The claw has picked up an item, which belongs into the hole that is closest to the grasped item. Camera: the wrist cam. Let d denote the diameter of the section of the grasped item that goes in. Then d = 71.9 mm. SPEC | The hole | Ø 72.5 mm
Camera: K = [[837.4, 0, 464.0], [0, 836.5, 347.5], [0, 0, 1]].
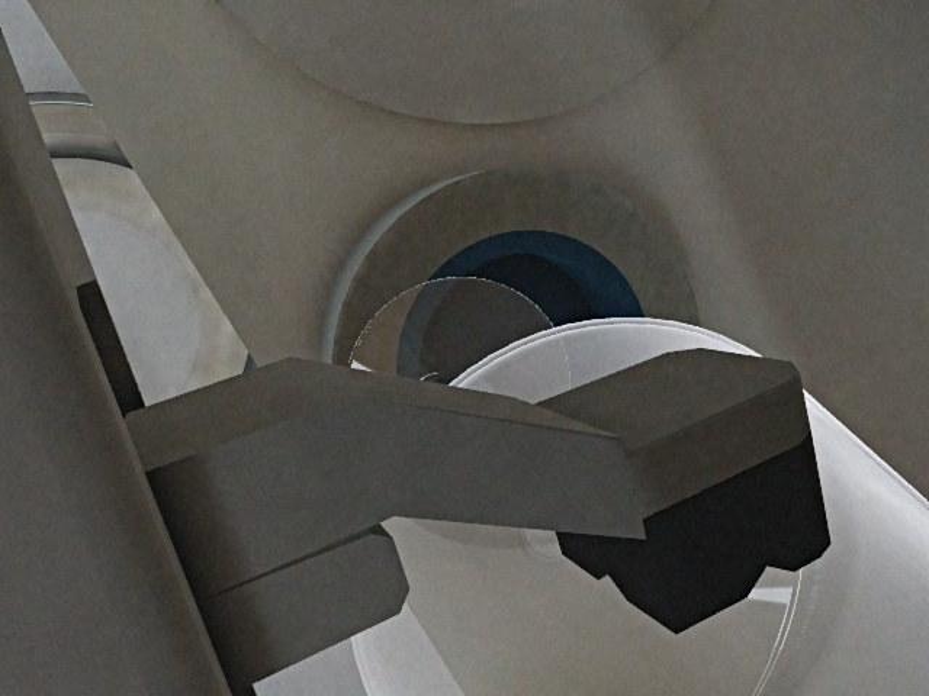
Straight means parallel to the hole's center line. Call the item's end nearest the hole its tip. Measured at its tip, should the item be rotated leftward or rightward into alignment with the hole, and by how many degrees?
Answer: Leftward, 4°
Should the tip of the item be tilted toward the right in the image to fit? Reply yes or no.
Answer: no
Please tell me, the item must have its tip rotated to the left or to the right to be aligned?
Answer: To the left.
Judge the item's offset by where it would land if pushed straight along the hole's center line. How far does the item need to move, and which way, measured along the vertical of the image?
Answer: 6.7 mm toward the top
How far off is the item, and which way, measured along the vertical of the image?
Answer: 6.7 mm toward the bottom
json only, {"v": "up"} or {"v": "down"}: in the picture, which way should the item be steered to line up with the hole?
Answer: {"v": "up"}
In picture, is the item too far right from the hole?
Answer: No
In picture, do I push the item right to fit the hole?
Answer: Yes
